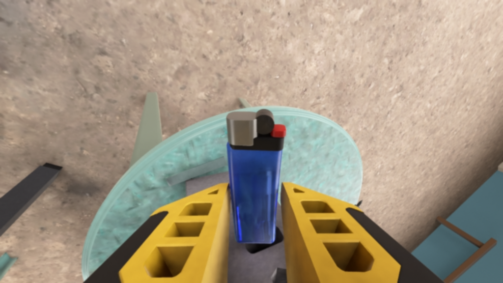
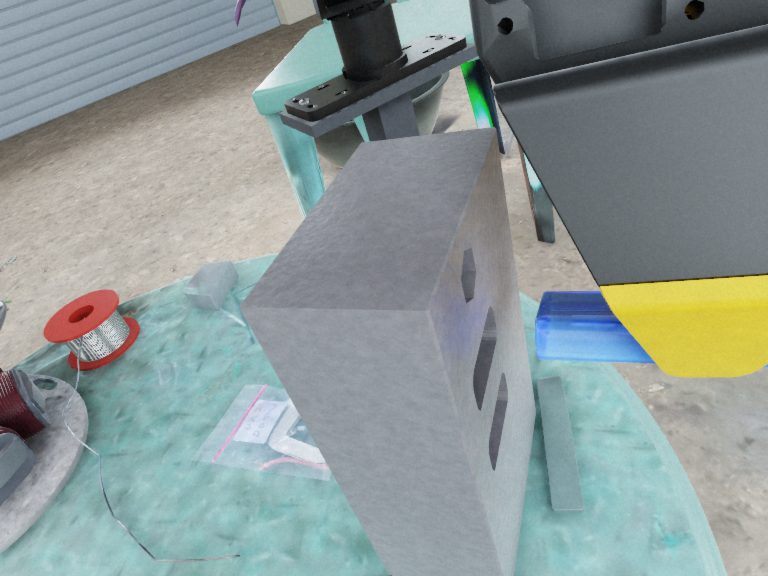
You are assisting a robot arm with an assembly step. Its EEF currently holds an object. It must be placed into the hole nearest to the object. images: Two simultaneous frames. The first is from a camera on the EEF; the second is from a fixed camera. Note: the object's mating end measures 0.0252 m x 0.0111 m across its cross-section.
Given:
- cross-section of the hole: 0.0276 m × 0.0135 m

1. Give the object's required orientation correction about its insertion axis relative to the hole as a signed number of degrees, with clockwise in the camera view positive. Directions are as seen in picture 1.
-25°
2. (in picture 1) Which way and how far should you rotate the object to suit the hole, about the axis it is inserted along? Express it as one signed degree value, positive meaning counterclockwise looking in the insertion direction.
+25°
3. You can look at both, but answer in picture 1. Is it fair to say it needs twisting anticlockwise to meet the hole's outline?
Yes
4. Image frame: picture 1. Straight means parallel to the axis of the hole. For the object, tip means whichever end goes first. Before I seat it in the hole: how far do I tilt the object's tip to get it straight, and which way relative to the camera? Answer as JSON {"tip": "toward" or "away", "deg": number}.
{"tip": "toward", "deg": 2}
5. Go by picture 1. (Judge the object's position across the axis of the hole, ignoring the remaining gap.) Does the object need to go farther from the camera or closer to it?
Farther from the camera, by 6.7 mm.
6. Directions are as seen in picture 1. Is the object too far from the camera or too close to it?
Too close to the camera, by 6.7 mm.
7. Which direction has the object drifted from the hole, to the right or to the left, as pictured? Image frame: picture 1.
It has drifted to the left.
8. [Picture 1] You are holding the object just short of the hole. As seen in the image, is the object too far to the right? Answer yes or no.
No
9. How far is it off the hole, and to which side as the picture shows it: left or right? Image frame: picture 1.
5.9 mm to the left
